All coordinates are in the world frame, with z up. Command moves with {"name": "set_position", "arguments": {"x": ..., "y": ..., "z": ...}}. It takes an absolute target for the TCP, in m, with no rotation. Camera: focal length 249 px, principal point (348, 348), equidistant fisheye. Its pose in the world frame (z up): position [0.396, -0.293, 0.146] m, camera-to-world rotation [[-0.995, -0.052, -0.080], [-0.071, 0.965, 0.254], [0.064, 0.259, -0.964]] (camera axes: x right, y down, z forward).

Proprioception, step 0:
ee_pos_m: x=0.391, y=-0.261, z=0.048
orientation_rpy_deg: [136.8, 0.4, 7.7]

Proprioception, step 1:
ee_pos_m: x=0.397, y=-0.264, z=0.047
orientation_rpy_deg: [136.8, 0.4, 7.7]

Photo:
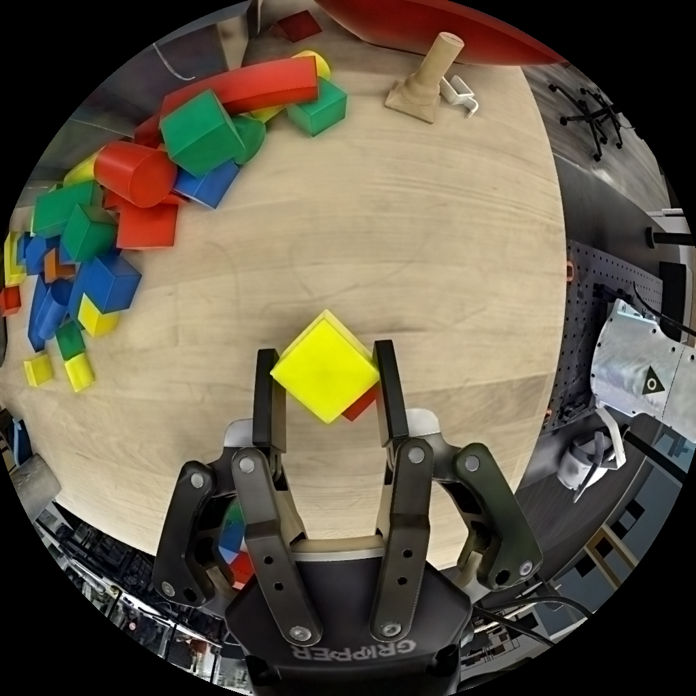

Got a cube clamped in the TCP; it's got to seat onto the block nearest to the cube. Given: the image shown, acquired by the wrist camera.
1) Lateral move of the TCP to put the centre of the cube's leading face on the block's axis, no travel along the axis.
{"name": "set_position", "arguments": {"x": 0.385, "y": -0.244, "z": 0.047}}
